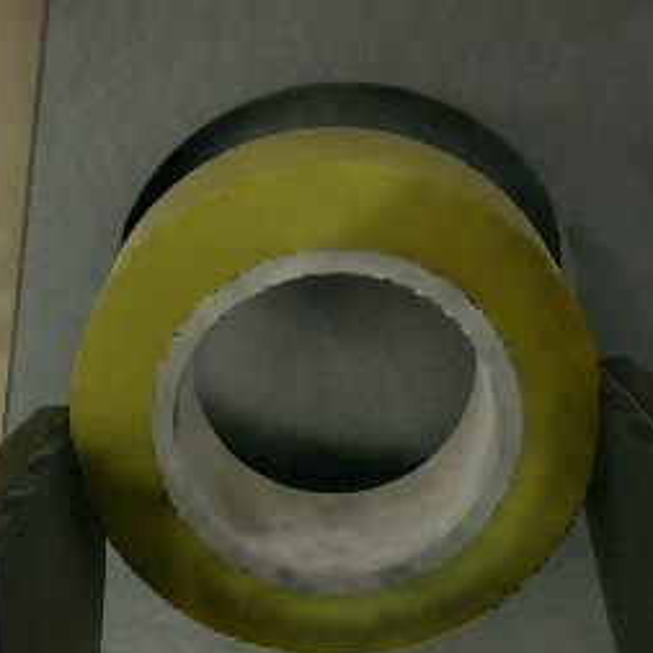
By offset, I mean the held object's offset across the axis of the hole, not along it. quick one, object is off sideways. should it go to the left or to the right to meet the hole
to the right

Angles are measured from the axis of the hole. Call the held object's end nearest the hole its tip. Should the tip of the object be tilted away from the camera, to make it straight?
No

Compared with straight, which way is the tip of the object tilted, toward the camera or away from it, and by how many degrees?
Away from the camera, 4°

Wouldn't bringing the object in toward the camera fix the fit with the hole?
No

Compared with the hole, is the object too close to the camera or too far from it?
Too close
